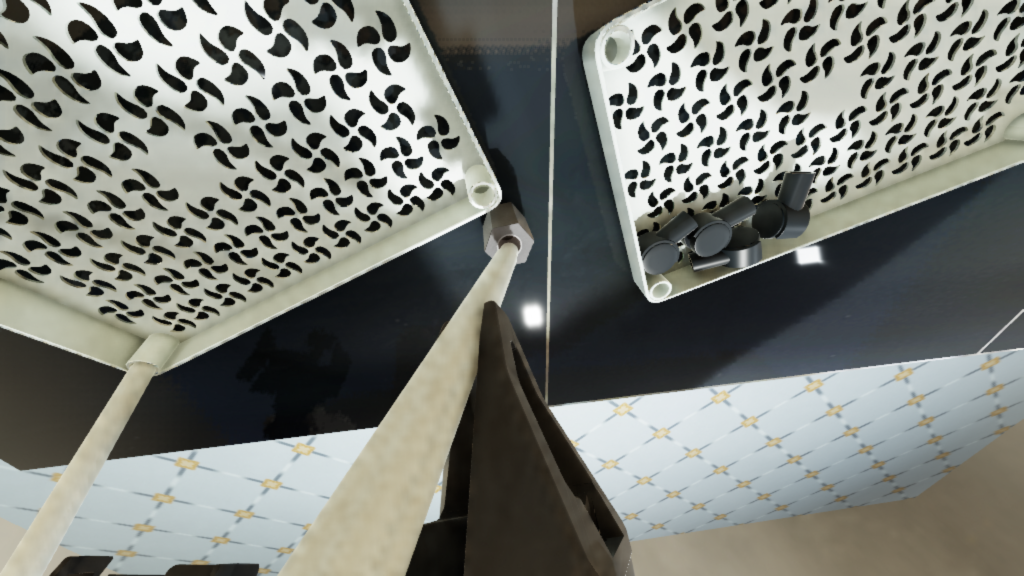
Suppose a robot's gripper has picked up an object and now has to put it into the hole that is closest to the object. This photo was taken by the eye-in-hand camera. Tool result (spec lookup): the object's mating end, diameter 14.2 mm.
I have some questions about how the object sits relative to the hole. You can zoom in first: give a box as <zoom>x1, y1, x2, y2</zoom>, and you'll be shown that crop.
<zoom>460, 190, 560, 290</zoom>
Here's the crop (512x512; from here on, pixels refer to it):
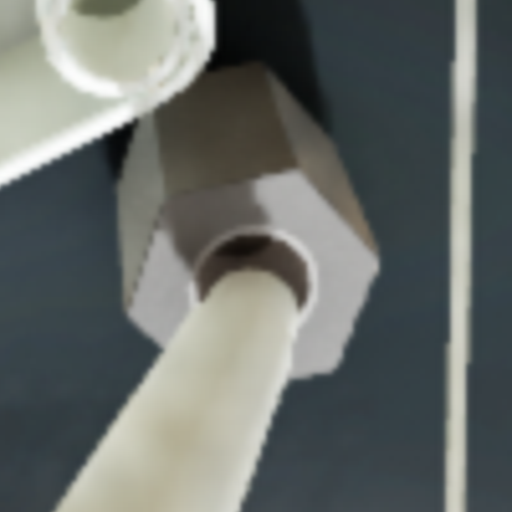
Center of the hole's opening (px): (253, 287)
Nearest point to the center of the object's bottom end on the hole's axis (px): (256, 300)
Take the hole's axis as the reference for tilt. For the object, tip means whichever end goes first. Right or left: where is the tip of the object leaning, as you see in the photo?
right
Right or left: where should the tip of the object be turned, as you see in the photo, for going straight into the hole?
left
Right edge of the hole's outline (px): (310, 274)
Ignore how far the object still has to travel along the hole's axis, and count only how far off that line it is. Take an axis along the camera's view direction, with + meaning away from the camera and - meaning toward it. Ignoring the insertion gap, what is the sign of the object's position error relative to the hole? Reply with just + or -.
+
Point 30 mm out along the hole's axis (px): (278, 392)
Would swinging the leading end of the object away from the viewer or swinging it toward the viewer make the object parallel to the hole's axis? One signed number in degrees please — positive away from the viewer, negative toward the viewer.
-14
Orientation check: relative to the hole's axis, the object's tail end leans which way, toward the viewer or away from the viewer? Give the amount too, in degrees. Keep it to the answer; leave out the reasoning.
14° toward
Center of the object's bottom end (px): (252, 314)
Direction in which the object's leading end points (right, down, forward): [0.11, -0.35, 0.93]
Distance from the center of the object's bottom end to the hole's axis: 2.2 mm
